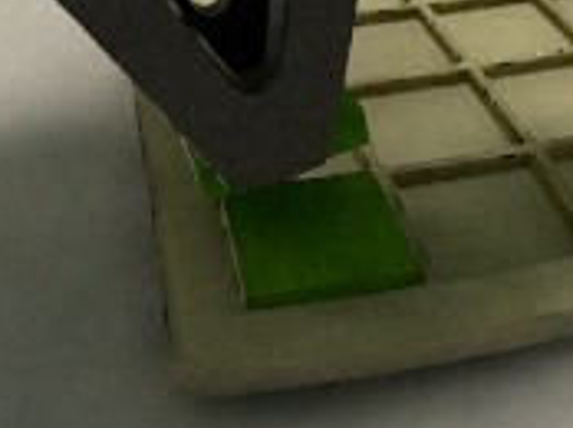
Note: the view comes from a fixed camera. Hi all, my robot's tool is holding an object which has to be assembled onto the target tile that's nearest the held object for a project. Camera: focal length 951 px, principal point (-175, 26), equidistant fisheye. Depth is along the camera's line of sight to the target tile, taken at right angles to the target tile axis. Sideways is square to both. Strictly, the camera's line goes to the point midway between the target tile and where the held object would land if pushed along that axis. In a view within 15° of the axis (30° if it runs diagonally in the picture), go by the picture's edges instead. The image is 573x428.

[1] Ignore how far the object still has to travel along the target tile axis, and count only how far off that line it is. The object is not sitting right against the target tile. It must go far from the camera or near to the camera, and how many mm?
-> Near to the camera, by 10 mm.
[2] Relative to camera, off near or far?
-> Far
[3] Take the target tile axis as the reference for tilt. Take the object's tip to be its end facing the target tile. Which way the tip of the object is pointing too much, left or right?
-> It points too much to the right.
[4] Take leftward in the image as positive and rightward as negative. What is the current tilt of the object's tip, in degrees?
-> -12.9°
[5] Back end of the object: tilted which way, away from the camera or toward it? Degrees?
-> Away from the camera, 3.9°
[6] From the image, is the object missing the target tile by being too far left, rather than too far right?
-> Yes
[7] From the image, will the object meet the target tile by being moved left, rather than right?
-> No
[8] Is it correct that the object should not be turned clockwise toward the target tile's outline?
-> No
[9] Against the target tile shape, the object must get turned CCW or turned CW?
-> CW
